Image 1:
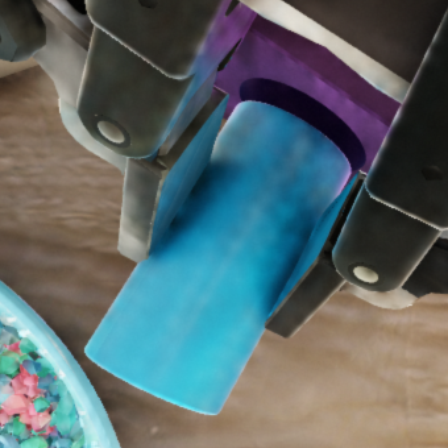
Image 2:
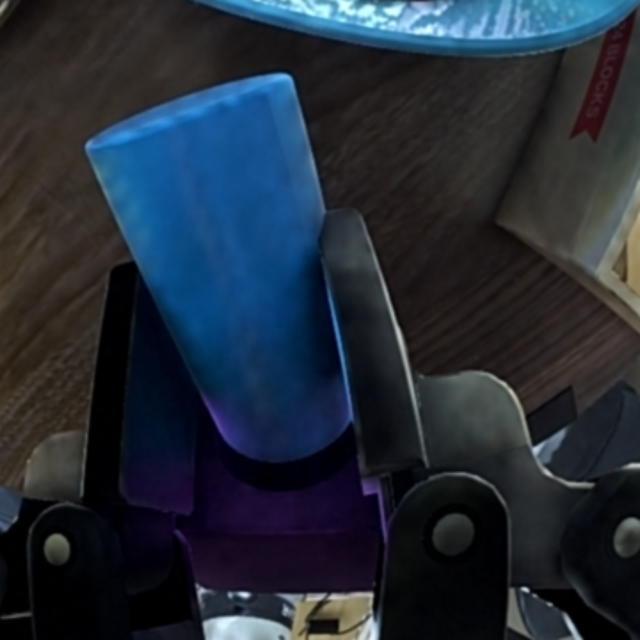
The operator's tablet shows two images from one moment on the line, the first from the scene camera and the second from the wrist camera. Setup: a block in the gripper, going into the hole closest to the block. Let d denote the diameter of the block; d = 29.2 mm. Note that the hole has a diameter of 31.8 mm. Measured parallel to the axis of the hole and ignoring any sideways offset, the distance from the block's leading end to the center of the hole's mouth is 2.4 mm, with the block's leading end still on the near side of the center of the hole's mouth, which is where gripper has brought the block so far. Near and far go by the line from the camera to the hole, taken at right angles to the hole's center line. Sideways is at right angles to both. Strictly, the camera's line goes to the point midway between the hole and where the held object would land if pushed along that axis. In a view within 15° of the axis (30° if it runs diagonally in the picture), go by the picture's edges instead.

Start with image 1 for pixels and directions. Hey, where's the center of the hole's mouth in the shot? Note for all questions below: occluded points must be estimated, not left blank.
(302, 128)
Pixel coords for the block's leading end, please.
(295, 140)
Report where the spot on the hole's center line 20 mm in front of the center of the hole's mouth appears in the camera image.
(257, 202)
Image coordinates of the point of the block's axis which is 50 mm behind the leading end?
(178, 339)
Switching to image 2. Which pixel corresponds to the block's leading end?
(286, 403)
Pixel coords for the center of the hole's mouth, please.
(288, 421)
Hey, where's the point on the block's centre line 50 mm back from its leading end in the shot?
(207, 167)
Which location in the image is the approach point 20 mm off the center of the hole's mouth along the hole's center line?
(267, 354)
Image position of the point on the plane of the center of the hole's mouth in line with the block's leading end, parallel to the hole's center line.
(288, 410)
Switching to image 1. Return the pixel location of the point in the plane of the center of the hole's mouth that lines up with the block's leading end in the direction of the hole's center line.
(300, 132)
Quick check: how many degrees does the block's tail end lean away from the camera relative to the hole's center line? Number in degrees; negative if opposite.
+3
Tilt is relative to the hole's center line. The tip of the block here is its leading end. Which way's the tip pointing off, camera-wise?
Toward the camera.
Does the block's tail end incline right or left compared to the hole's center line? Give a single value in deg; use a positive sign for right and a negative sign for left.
+1
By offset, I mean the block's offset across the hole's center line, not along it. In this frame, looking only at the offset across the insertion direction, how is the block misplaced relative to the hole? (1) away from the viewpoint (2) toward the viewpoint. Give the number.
1
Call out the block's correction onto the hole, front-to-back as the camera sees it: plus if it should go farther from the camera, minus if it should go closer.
-2.9 mm
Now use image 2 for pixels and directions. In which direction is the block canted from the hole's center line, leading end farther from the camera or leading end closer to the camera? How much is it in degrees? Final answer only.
Closer, 3°
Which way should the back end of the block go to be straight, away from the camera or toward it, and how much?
Toward the camera, 3 degrees.
